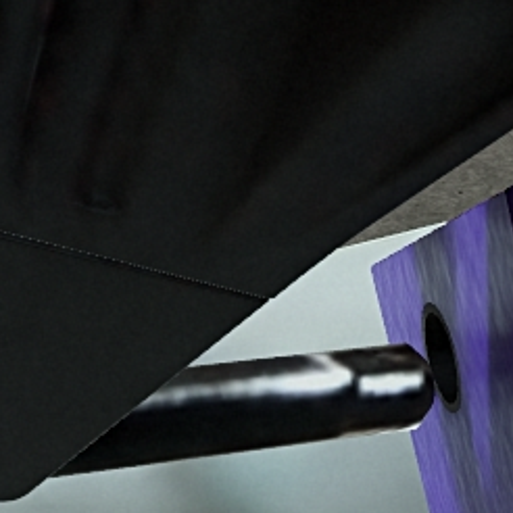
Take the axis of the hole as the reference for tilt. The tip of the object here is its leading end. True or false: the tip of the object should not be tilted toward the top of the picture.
False
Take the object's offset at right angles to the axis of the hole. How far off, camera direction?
1.3 mm too close to the camera.
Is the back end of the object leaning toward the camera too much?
Yes
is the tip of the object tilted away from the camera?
yes
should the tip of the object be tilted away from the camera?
no
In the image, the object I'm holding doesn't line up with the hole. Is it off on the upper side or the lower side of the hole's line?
lower
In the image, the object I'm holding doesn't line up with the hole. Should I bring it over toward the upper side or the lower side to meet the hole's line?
upper
